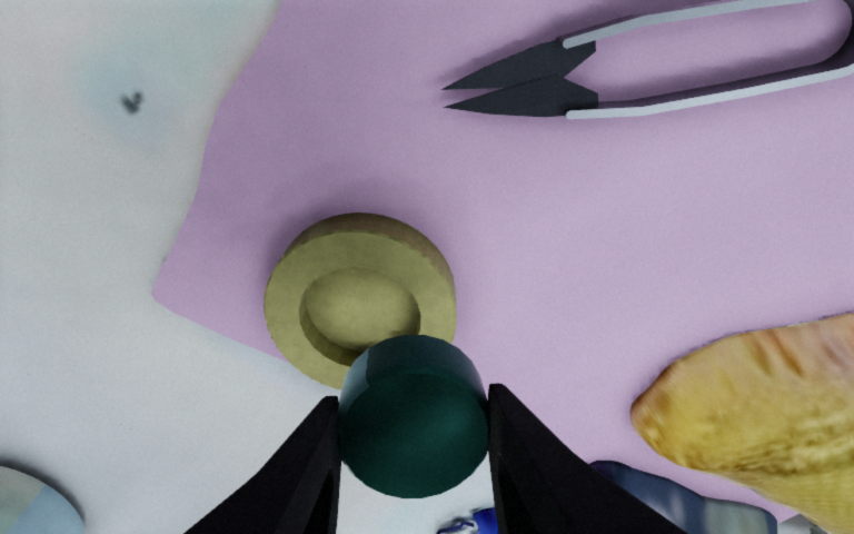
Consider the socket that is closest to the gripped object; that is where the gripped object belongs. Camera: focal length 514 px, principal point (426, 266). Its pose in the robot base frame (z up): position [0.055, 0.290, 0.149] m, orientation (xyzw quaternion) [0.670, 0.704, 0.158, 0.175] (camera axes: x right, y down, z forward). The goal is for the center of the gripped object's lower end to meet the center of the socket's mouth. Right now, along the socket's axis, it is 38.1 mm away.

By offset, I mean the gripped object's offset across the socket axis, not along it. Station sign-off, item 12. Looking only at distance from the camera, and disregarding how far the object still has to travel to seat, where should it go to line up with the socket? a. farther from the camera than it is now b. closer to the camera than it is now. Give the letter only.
a

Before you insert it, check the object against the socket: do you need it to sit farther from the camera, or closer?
Farther

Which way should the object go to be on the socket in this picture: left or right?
left

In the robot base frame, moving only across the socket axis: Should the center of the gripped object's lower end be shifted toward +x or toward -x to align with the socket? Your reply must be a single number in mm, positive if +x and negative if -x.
3.4

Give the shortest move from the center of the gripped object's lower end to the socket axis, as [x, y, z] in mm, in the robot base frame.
[3.4, -18.5, 0.0]

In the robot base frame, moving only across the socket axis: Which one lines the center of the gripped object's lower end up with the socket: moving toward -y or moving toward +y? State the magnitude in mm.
18.5 mm -y

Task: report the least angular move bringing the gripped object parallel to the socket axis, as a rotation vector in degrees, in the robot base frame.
[5, 9, 0]

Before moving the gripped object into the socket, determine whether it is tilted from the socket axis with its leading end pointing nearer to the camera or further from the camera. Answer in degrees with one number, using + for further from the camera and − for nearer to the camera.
10

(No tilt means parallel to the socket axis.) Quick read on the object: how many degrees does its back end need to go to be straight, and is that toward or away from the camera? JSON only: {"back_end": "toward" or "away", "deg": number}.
{"back_end": "away", "deg": 10}
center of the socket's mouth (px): (359, 319)
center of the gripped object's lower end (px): (412, 399)
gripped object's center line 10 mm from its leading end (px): (413, 424)
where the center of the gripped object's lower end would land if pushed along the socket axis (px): (420, 313)
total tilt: 11 deg
